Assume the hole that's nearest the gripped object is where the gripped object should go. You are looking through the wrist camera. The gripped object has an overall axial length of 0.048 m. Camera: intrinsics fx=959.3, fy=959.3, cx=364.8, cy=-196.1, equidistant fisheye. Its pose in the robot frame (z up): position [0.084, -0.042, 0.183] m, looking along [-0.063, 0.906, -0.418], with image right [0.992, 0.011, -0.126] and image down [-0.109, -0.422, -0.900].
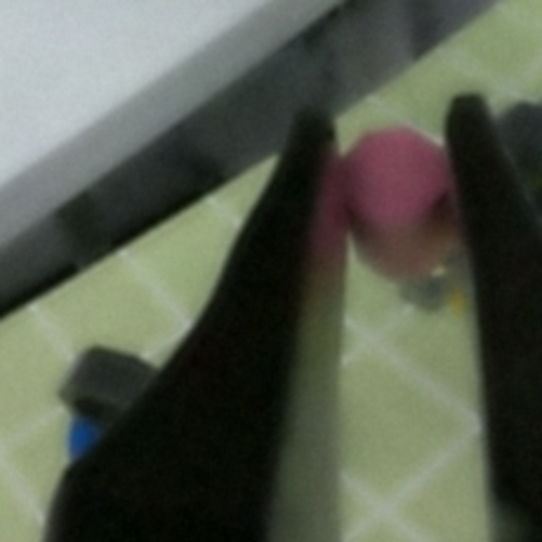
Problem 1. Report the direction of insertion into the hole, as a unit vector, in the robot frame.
[0.00, 0.00, -1.00]

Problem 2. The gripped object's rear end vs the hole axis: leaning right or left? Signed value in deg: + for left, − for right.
0

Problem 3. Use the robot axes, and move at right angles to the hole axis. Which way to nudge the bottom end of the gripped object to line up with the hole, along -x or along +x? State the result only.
+x

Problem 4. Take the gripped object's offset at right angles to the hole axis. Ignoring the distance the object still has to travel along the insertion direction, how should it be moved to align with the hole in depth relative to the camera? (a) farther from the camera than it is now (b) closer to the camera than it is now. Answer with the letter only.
a

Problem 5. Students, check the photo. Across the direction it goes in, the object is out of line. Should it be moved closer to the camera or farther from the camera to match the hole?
Farther

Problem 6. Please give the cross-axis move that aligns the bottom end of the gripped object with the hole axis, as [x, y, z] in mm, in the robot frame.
[4.3, 9.6, 0.0]

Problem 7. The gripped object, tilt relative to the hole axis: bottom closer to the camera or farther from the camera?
Farther

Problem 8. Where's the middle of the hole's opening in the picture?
(436, 260)

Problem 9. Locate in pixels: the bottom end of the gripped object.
(413, 294)

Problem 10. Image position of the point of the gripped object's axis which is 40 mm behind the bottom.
(396, 198)

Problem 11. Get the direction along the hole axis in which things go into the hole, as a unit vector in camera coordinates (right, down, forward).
[0.13, 0.90, 0.42]

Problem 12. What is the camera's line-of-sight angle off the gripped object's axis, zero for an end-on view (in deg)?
21 deg

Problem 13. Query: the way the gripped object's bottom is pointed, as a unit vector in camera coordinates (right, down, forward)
[0.10, 0.77, 0.63]

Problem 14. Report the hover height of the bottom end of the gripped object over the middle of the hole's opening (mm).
2.7 mm

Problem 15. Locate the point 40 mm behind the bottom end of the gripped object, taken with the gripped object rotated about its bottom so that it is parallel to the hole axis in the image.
(388, 144)

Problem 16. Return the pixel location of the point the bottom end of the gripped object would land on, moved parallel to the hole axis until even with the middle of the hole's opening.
(414, 302)

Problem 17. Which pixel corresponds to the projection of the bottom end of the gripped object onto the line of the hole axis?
(434, 252)
